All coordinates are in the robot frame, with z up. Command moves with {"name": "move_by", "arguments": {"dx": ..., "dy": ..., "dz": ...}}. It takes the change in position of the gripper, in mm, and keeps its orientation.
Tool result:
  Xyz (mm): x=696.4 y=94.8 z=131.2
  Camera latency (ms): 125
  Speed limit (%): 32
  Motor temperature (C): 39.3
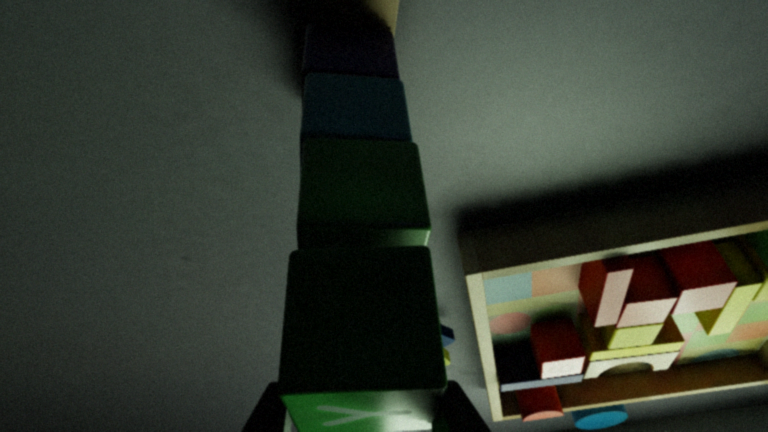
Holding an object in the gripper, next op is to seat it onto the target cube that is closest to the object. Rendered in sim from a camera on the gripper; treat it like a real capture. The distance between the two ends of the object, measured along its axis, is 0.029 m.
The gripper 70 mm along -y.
{"name": "move_by", "arguments": {"dx": 0.0, "dy": -70.0, "dz": 0.0}}

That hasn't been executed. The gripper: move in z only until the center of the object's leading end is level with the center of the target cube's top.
{"name": "move_by", "arguments": {"dx": 0.0, "dy": 0.0, "dz": -3.9}}
